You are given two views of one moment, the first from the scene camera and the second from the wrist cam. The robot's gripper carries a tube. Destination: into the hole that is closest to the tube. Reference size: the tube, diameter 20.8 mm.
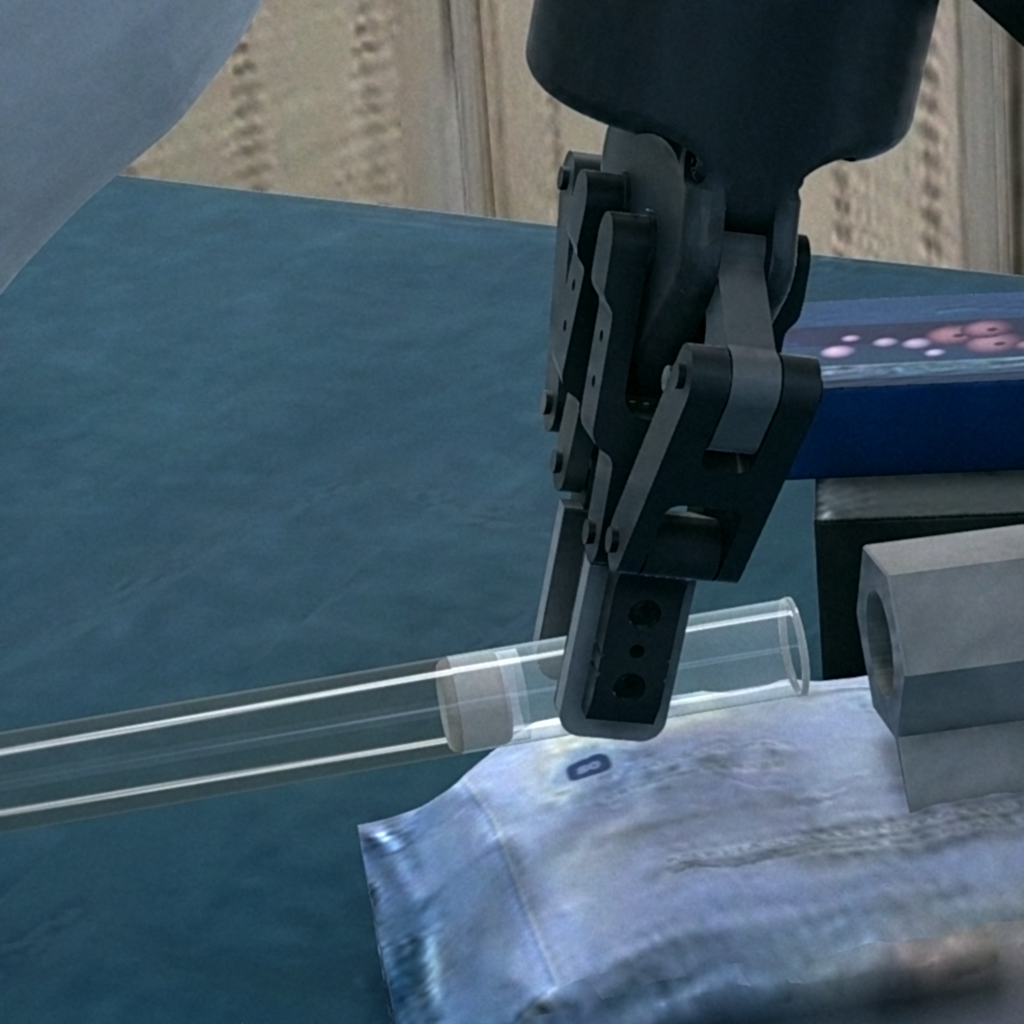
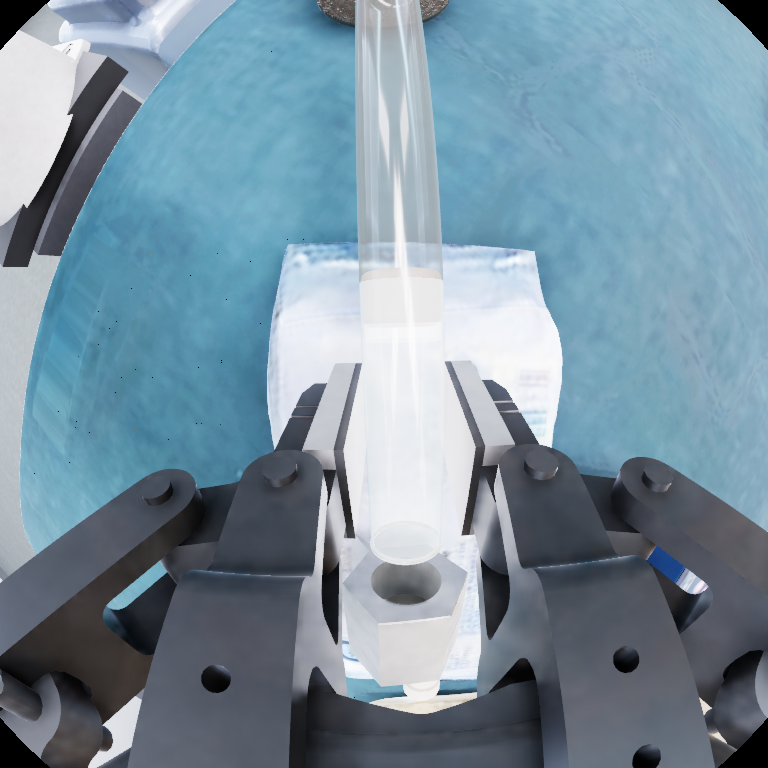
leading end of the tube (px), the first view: (797, 646)
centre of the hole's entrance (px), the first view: (879, 643)
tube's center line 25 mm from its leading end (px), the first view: (678, 666)
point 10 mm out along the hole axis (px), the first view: (832, 649)
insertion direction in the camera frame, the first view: [0.99, -0.13, 0.11]
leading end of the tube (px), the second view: (405, 543)
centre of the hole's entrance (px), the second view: (406, 579)
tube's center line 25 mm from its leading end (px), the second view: (405, 466)
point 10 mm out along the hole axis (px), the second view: (406, 557)
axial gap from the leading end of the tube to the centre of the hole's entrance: 17 mm
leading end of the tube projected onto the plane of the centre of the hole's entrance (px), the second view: (404, 583)
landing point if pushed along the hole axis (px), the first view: (880, 635)
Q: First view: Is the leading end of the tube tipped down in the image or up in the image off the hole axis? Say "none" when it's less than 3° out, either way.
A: none
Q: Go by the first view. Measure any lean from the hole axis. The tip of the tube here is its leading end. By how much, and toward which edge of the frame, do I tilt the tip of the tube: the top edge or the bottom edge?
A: 2° toward the bottom edge
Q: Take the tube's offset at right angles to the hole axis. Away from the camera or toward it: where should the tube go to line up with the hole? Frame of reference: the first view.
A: Away from it
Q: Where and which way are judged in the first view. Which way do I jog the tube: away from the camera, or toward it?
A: away
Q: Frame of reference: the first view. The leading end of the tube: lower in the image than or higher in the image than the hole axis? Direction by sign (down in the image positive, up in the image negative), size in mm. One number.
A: -2
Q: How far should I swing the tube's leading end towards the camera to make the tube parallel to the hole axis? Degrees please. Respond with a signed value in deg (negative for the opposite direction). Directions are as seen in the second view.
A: -2
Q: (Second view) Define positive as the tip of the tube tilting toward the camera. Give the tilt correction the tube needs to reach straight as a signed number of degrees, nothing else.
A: -2
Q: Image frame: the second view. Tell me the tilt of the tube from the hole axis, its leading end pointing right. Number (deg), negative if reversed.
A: 1
